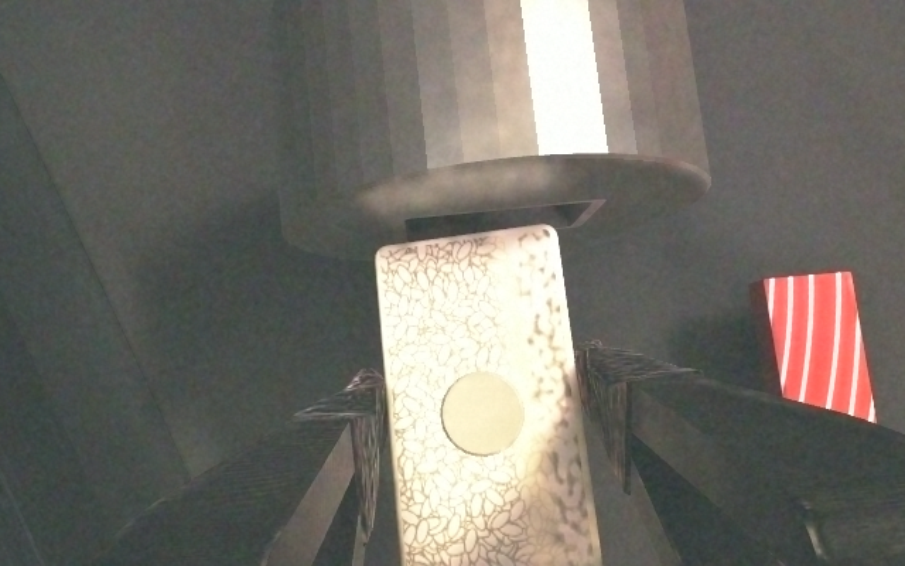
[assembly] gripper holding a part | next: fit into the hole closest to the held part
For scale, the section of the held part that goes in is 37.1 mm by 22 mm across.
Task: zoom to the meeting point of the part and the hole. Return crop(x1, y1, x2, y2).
crop(200, 16, 750, 566)
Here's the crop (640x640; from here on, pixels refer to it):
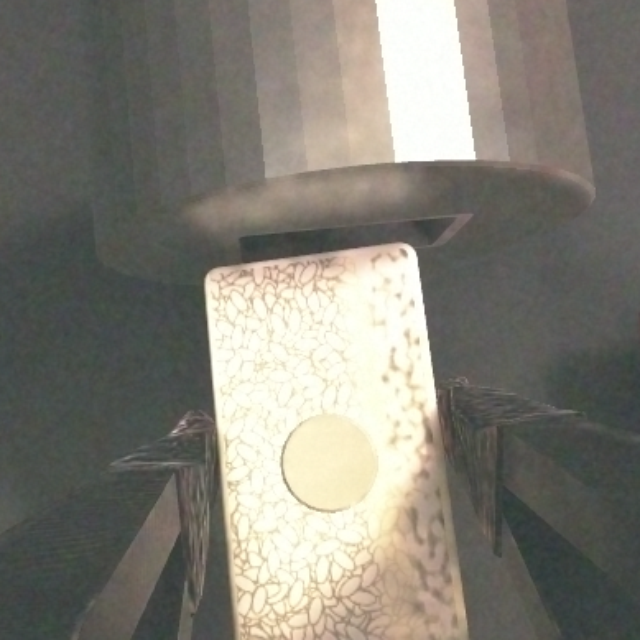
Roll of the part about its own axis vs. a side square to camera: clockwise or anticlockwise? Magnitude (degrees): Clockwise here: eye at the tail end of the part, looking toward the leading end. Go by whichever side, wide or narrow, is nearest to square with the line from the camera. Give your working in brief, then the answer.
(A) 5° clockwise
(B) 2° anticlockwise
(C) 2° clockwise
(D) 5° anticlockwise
Across its leading end, its midline runs from (217, 282) to (412, 255)
Square to the camera, that would run from (215, 280) to (411, 257)
So it's rolled about 5° anticlockwise
=> D
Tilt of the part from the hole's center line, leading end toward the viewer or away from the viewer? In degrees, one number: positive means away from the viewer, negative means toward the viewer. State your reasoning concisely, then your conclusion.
If it were straight, the part would be seen about 80° from end-on
It's seen about 75° from end-on
Its tail end leans 80 - 75 = 5° toward the viewer, so its leading end points away from the viewer
=> 5
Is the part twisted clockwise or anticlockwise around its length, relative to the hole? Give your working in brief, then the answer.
Across its leading end, its midline runs from (217, 282) to (412, 255)
Matched to the hole, that would run from (214, 278) to (410, 259)
So it's rolled about 9° anticlockwise
=> anticlockwise
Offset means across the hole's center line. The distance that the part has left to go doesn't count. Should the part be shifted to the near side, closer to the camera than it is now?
No
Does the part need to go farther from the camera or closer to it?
Farther from the camera, by 5.5 mm.
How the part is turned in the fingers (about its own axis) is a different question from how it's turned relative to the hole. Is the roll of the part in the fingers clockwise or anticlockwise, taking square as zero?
anticlockwise
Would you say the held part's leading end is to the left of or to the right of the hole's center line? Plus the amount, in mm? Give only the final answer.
left, 6.1 mm
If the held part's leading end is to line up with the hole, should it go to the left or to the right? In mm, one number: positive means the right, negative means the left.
6.1
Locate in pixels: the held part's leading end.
(313, 269)
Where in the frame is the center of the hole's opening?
(342, 241)
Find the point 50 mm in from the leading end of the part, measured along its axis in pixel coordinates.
(345, 549)
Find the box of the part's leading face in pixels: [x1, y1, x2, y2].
[202, 238, 412, 295]
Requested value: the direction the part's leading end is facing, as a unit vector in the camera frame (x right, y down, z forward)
[-0.10, -0.97, 0.22]
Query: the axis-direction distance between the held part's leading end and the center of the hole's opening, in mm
5.7 mm
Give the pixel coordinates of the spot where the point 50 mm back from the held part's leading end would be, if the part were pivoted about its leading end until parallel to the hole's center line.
(343, 547)
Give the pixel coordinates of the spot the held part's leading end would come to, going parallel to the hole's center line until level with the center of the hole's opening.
(310, 238)
